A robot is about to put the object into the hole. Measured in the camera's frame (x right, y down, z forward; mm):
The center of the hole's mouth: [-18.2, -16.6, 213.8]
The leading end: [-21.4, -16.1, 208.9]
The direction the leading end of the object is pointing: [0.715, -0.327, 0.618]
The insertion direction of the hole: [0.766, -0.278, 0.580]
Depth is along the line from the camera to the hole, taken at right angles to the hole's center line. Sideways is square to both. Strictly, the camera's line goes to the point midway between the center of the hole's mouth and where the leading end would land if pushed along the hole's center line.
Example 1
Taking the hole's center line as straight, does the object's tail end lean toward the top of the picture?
No

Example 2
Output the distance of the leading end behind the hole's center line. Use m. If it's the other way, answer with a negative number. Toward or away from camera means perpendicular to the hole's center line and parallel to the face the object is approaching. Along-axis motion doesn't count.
-0.0020

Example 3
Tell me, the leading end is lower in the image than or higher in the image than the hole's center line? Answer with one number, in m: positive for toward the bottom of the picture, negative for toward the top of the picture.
-0.0009
